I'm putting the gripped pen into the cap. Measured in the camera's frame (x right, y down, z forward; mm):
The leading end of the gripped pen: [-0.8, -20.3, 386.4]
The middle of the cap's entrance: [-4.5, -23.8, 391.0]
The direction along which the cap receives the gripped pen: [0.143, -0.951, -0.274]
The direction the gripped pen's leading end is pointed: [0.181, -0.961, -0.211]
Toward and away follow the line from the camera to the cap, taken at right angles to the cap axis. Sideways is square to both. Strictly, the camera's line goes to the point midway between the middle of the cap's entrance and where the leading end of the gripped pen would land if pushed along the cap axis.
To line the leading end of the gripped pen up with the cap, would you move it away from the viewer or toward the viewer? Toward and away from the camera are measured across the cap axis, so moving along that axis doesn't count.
Away
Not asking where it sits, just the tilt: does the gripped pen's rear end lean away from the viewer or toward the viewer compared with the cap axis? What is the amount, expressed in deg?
4° toward
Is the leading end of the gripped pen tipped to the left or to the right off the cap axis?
Right
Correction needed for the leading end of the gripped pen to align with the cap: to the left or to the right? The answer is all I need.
Left
